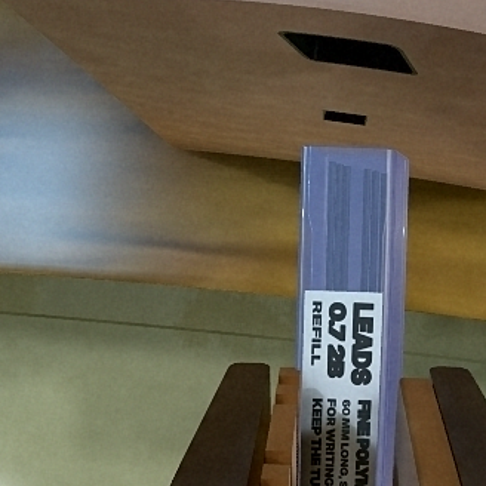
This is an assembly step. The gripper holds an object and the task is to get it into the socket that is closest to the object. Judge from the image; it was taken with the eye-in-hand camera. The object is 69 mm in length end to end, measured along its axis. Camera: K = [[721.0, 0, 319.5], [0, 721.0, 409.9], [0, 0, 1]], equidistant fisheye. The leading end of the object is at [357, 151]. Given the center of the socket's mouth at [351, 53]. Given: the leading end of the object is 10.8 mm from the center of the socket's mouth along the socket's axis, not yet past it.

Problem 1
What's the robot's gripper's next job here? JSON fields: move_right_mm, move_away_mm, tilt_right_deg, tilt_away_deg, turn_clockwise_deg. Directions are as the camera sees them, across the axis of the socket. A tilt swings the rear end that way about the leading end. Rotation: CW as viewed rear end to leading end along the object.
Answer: {"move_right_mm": -1.9, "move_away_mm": 2.1, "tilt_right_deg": -6, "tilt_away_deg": 1, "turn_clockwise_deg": 0}
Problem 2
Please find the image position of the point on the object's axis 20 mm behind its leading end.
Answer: [351, 354]
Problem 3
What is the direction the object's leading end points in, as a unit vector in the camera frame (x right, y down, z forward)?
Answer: [0.03, -0.99, -0.16]
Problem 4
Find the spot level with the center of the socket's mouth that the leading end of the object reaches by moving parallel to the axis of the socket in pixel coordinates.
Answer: [371, 49]
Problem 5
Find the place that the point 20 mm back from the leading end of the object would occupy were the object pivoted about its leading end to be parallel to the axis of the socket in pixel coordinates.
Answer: [329, 352]
